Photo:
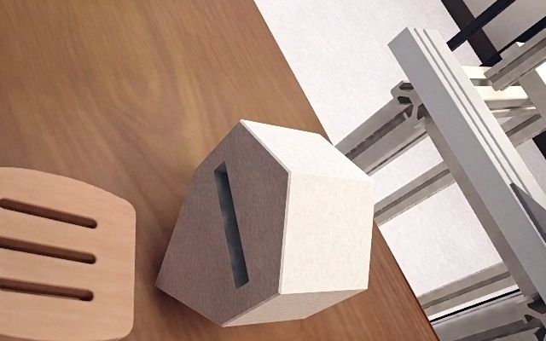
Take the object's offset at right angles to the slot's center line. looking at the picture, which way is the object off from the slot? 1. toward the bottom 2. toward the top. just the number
1
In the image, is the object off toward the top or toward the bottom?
Bottom
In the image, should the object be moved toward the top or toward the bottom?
Top
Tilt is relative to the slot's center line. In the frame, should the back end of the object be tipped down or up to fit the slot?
down
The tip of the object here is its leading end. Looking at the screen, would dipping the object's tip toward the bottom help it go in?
No
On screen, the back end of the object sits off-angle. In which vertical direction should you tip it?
Down
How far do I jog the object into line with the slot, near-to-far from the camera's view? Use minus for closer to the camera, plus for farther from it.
+8 mm
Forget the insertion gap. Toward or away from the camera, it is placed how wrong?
Too much toward the camera
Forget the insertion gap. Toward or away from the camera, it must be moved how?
Away from the camera
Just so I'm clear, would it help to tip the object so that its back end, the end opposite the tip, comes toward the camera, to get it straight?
No
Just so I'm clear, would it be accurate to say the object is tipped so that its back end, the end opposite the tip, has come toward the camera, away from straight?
Yes
